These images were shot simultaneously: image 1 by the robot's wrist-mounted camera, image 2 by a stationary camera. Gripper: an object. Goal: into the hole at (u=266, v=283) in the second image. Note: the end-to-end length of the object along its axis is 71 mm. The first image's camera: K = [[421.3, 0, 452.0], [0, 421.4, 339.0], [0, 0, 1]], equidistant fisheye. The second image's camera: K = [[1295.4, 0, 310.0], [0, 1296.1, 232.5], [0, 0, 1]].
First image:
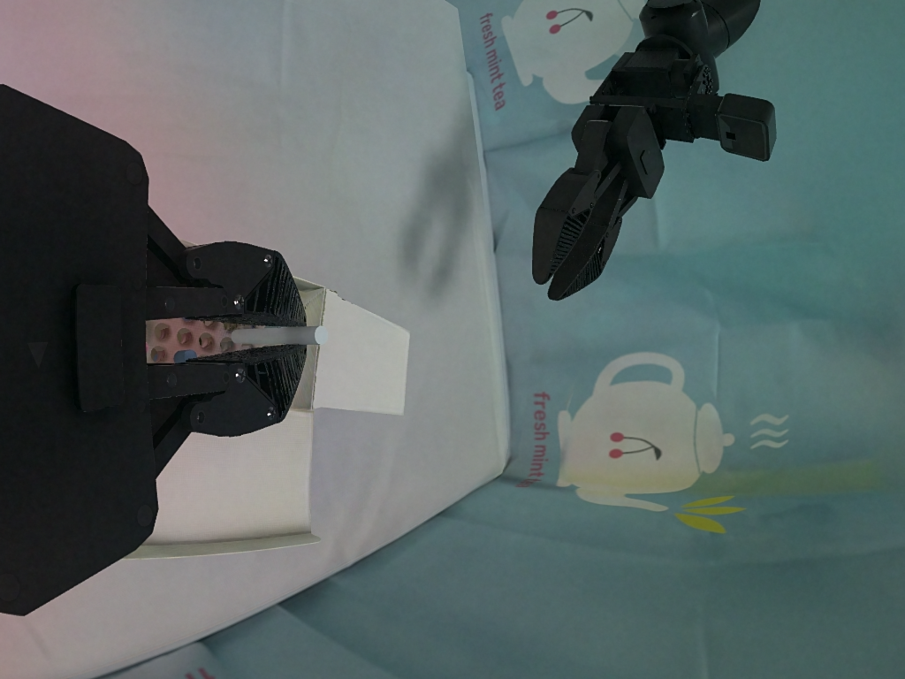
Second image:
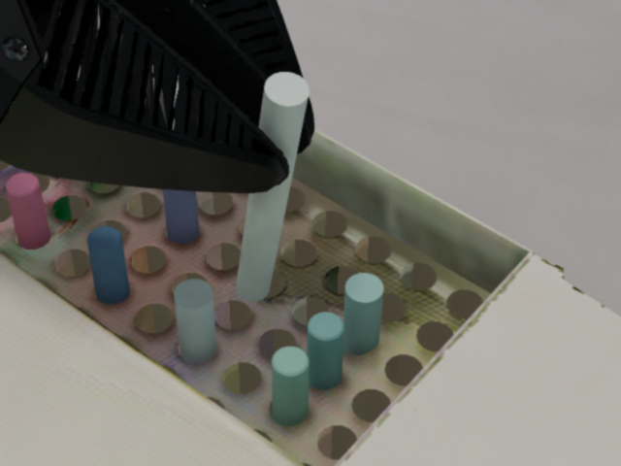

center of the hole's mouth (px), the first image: x=230, y=323
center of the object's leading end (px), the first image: x=236, y=336
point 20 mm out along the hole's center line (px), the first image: x=244, y=320
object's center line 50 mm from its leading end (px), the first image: x=292, y=335
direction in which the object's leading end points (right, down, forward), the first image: [-0.89, 0.00, 0.46]
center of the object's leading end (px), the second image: x=252, y=288
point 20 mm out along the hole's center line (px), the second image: x=265, y=227
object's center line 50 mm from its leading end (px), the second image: x=275, y=156
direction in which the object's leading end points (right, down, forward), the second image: [-0.13, 0.57, 0.81]
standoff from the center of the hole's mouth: 0.70 cm
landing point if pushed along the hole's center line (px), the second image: x=253, y=307
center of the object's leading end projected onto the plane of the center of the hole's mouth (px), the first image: x=231, y=337
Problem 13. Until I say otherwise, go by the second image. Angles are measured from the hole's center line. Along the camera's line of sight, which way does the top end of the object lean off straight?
Toward the camera
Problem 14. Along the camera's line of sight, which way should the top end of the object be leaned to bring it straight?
Away from the camera
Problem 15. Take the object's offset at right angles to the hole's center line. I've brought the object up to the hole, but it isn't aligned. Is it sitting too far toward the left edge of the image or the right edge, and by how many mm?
The left edge, 3.3 mm
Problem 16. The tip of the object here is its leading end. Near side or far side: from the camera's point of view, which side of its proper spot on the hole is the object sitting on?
Near side
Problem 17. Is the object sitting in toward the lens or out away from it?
in
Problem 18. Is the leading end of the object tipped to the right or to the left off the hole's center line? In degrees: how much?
left, 6 degrees
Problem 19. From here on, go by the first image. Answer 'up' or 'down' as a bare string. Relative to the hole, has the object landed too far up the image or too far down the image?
down
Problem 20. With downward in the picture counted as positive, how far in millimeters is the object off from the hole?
+7.9 mm
